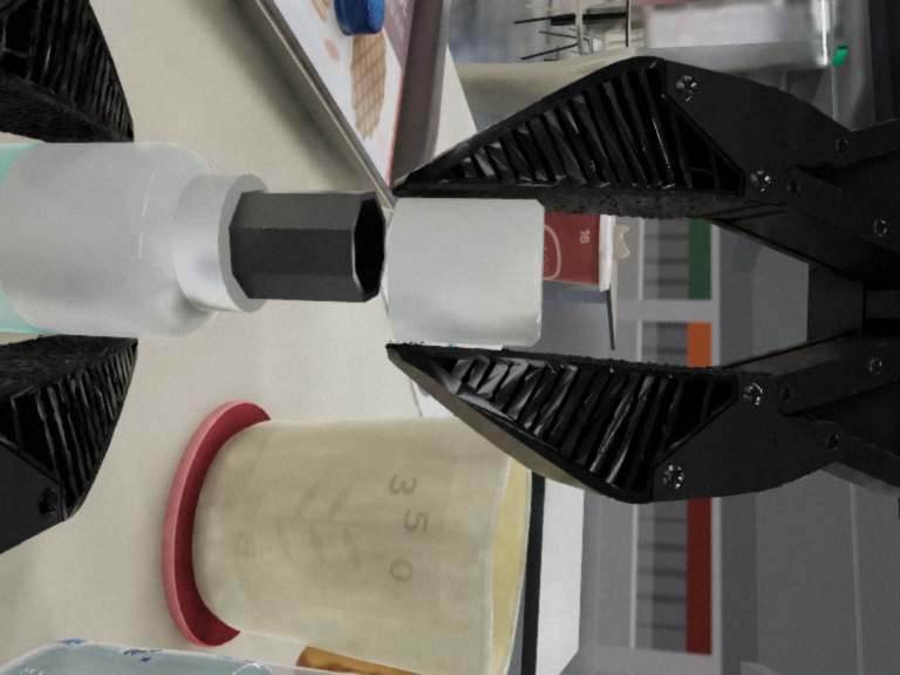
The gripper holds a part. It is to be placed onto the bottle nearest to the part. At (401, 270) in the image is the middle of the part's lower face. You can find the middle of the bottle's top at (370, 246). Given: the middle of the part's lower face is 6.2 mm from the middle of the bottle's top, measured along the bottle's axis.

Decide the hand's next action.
Swing the part's rear end 6° to the near side, pivoting on its leading end. Shift the part 4.4 mm toward the top of the picture. Then guide it straight on.
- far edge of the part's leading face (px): (412, 269)
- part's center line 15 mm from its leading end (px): (480, 272)
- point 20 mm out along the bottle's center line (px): (473, 248)
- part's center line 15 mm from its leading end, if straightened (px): (479, 272)
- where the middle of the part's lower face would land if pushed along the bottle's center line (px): (369, 269)
